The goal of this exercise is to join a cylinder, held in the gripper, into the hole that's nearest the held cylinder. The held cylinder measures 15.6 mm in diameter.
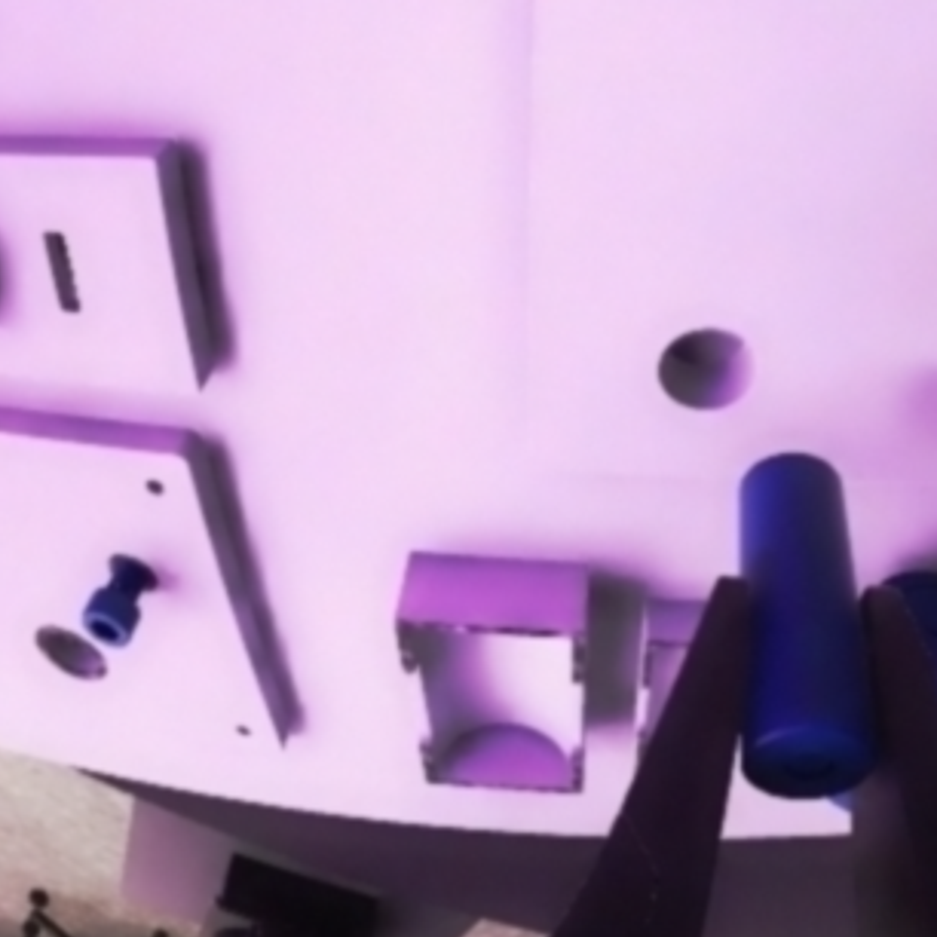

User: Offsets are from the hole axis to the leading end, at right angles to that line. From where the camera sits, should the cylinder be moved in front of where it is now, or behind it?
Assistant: in front

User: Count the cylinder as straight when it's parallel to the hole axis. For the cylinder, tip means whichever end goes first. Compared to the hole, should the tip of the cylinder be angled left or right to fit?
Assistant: Left.

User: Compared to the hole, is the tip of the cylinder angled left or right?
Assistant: Right.

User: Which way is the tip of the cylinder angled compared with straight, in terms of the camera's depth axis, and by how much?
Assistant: Away from the camera, 2.5°

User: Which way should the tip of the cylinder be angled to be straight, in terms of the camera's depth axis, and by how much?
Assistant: Toward the camera, 2.5°

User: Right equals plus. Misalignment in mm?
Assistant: 10.3 mm

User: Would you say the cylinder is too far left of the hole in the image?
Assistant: No

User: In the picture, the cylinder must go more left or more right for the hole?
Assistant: More left
